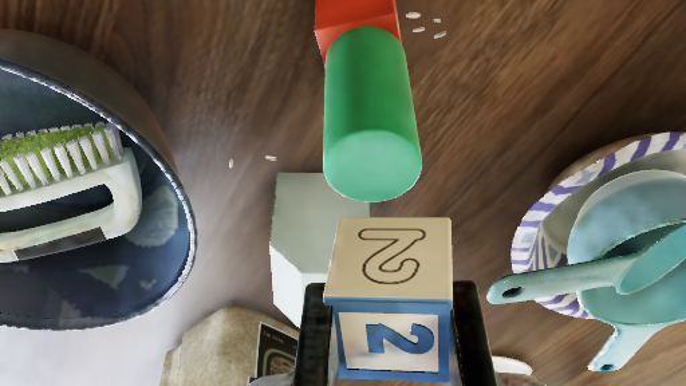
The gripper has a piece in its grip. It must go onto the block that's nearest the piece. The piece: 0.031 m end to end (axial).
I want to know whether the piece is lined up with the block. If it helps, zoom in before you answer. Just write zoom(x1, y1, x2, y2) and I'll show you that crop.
zoom(200, 6, 580, 386)
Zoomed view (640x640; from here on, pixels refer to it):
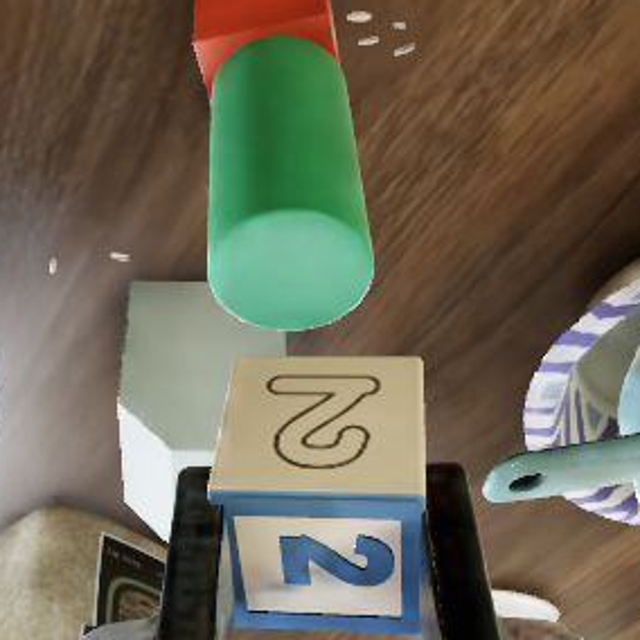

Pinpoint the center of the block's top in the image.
(290, 276)

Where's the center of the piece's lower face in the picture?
(331, 423)

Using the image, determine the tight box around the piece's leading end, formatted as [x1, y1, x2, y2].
[233, 353, 422, 487]

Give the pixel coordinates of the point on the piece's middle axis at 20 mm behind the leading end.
(324, 512)

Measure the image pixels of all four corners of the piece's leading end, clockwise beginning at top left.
(233, 353), (422, 353), (422, 487), (251, 483)

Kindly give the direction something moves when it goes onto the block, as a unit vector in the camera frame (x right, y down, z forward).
[-0.01, -0.70, 0.72]

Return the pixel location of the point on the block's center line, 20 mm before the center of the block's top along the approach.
(296, 360)

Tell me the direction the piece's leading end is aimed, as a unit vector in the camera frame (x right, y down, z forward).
[0.12, -0.61, 0.78]

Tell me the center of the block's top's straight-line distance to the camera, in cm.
17.8 cm

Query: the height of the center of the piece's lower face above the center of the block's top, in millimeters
20

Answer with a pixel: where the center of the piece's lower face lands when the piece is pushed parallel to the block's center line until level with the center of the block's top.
(323, 340)

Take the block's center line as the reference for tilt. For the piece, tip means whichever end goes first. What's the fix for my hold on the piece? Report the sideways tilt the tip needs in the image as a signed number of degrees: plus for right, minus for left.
-7°

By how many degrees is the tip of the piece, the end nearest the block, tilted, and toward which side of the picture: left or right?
7° to the right

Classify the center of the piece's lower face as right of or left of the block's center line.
right

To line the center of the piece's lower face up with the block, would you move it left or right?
left

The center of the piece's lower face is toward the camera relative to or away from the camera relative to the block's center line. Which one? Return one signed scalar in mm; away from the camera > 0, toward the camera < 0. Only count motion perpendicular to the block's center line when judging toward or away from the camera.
17

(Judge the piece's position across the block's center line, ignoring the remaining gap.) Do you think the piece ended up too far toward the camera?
No

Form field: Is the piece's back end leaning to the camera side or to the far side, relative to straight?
The back end leans 7° to the camera side.

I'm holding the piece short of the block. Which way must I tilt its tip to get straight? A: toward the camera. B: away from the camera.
A

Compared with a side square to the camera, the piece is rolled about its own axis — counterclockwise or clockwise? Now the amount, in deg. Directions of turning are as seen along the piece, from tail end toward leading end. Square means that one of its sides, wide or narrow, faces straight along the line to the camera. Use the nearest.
6° counterclockwise

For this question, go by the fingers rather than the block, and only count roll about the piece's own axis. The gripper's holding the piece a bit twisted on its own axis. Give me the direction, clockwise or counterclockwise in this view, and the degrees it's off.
Counterclockwise, 2°

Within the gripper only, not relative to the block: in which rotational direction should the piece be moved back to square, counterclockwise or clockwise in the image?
Clockwise
